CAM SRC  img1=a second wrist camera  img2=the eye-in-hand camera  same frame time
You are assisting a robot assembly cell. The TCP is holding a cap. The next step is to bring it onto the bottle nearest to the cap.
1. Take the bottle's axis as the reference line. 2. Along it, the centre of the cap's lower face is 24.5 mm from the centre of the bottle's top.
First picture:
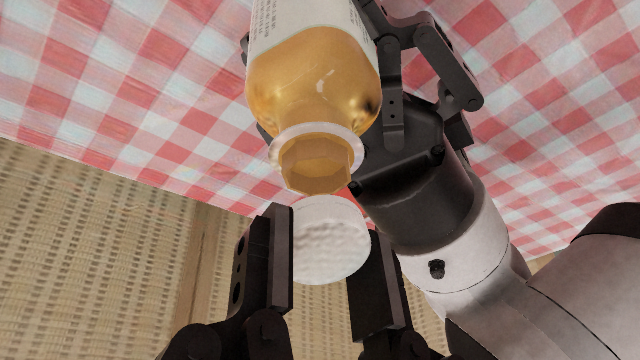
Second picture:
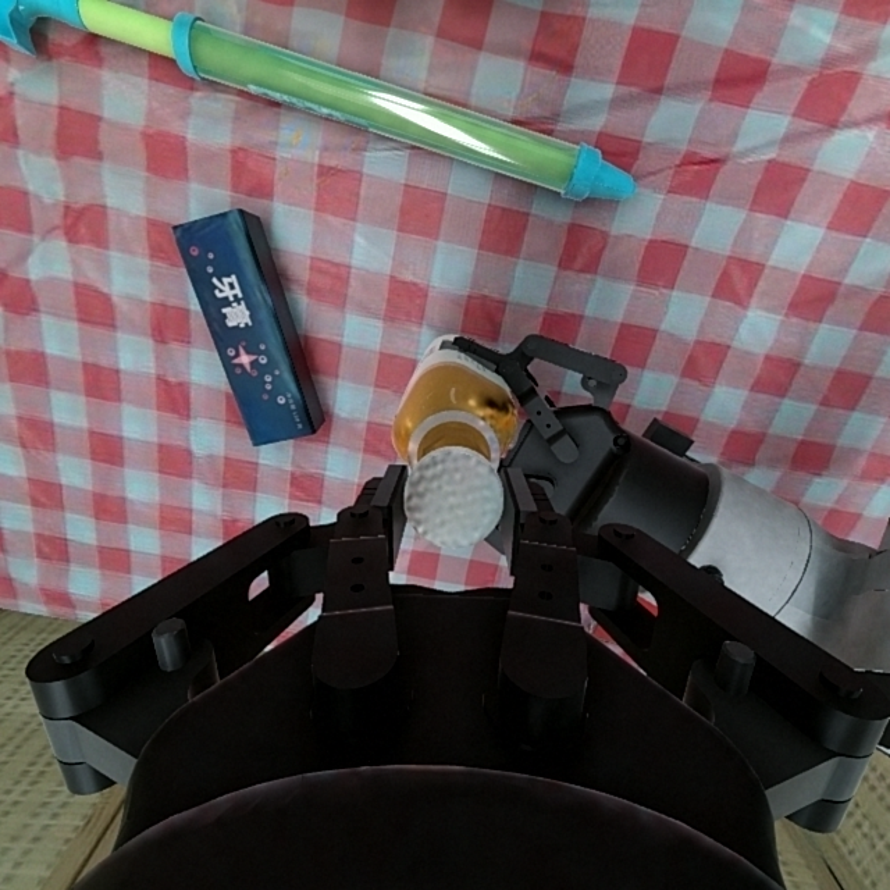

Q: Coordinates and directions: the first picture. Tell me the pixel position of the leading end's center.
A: [318, 229]
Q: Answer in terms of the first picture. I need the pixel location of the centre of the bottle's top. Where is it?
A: [316, 177]
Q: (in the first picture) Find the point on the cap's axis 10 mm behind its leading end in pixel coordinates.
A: [323, 249]
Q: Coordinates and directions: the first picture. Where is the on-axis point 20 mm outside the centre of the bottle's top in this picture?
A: [318, 218]
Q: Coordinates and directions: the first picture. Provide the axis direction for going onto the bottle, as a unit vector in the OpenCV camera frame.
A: [-0.03, -0.82, 0.58]
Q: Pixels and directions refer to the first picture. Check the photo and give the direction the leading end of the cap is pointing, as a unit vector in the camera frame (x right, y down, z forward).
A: [-0.17, -0.61, 0.77]
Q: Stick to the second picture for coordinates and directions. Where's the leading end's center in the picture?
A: [453, 493]
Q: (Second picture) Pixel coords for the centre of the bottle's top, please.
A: [453, 465]
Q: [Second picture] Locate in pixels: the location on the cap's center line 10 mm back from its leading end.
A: [453, 498]
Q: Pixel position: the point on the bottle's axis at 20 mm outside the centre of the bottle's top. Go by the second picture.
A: [453, 487]
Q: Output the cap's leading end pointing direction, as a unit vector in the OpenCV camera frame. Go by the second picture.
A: [0.03, -0.06, 1.00]
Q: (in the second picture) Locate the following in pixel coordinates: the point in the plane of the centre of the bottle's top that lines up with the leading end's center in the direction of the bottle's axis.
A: [454, 466]
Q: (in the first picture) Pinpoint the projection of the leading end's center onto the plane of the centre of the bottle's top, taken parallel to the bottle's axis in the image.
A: [317, 178]
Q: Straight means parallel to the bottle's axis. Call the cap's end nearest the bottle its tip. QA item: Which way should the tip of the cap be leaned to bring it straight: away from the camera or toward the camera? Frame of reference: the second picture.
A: The tip should be leaned 18° toward the camera.
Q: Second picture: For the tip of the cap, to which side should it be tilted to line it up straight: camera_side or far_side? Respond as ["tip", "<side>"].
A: ["tip", "camera_side"]
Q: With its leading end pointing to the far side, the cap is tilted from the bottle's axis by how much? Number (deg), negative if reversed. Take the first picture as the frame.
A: +16
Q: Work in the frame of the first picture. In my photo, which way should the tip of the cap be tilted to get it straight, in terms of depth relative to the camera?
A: Toward the camera
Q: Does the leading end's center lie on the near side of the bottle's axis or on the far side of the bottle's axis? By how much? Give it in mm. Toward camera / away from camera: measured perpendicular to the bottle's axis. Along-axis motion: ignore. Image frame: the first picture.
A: 0.3 mm to the far side
